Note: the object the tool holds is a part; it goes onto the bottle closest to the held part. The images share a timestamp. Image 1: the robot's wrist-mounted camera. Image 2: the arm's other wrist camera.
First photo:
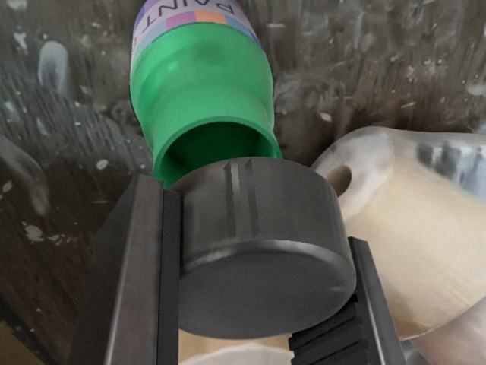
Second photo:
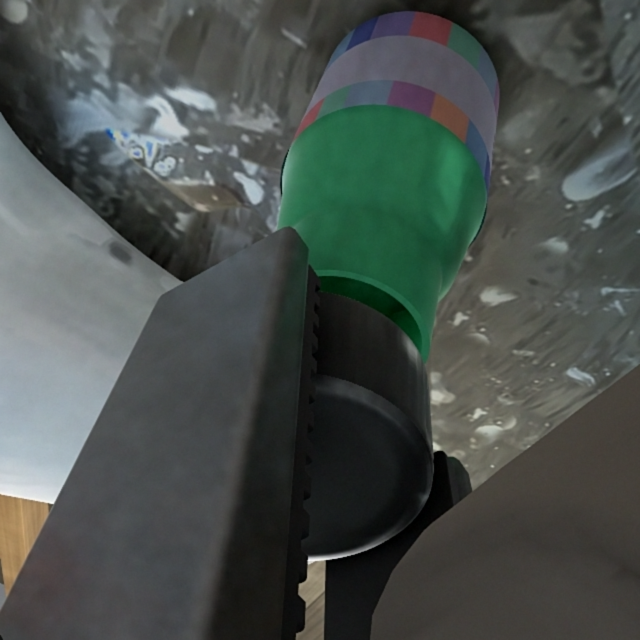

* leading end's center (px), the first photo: [247, 219]
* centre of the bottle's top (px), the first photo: [219, 173]
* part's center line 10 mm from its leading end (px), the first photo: [251, 264]
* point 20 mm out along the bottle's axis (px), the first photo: [232, 237]
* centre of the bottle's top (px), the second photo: [342, 336]
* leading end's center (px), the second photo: [304, 389]
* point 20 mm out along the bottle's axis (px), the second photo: [313, 436]
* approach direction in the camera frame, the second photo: [0.22, -0.69, 0.69]
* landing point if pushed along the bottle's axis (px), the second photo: [325, 322]
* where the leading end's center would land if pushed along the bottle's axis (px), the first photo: [236, 176]
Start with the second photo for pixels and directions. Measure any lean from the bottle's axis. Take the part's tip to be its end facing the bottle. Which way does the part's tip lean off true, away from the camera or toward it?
Away
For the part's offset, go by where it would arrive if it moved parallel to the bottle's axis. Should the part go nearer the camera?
No
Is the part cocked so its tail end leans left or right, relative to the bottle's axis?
right
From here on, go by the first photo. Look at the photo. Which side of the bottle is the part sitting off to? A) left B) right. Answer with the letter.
B
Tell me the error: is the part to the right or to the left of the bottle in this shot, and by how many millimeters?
To the right, 3.4 millimeters
